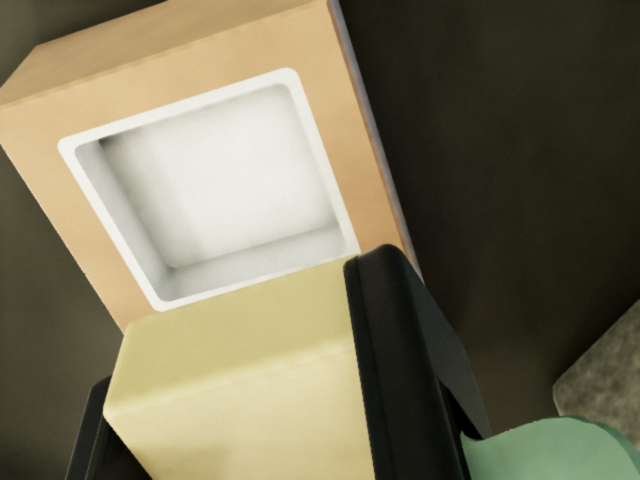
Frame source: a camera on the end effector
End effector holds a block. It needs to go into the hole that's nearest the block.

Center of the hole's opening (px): (217, 203)
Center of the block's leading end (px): (284, 365)
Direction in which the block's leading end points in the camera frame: [-0.03, -0.57, 0.82]
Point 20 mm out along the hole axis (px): (203, 283)
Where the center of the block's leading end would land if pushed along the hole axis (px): (287, 255)
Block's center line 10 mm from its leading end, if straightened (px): (283, 423)
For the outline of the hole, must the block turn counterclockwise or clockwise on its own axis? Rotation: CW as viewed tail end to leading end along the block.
Clockwise
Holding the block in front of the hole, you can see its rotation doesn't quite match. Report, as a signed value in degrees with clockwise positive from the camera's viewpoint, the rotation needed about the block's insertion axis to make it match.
+2 degrees
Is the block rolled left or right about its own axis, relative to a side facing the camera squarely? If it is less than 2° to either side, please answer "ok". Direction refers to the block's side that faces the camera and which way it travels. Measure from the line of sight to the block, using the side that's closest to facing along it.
Left
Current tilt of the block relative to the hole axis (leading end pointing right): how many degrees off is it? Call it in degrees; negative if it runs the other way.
0
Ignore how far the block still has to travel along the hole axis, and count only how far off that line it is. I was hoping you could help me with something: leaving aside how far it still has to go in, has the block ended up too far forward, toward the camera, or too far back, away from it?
back
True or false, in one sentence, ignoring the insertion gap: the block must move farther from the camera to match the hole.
False, it must not move farther from the camera.
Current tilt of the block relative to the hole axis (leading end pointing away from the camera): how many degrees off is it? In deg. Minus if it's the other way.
0
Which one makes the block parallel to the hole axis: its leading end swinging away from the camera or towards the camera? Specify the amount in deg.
0°
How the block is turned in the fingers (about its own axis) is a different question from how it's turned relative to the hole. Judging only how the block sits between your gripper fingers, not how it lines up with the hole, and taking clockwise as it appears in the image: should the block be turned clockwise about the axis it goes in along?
No
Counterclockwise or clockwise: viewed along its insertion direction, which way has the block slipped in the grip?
It has slipped clockwise in the grip.
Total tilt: 0°
